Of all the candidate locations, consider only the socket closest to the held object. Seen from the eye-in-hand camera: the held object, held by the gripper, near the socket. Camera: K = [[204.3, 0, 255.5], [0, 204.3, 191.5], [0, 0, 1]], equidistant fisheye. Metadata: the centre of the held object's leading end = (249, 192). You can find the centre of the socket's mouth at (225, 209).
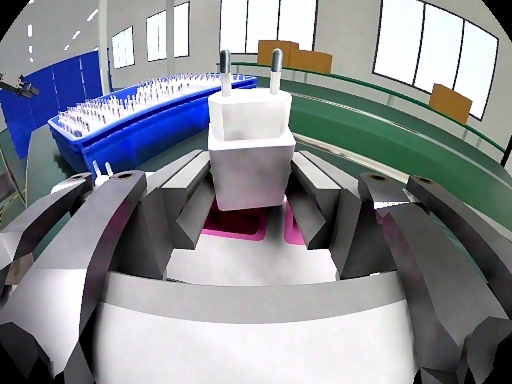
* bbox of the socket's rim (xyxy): [188, 186, 262, 235]
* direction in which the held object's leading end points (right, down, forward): [-0.03, 0.65, 0.76]
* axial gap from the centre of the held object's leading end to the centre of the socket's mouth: 7.9 mm
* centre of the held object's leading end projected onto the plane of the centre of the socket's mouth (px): (250, 198)
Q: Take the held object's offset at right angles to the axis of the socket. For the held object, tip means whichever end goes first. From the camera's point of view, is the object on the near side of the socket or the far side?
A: The far side.
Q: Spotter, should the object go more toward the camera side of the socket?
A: Yes
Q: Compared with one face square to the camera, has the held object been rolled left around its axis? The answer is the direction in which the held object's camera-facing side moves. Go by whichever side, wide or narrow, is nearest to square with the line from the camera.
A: no
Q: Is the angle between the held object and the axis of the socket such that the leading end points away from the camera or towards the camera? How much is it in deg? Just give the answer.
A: towards, 7°
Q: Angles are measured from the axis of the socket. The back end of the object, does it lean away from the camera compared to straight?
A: Yes
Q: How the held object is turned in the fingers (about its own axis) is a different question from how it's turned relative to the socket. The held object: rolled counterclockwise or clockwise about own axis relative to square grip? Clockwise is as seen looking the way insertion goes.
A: counterclockwise
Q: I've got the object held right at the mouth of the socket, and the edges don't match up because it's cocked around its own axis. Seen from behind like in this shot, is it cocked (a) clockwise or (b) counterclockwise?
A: b
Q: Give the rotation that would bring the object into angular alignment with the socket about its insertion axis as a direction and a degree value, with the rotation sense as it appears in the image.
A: clockwise 16 deg
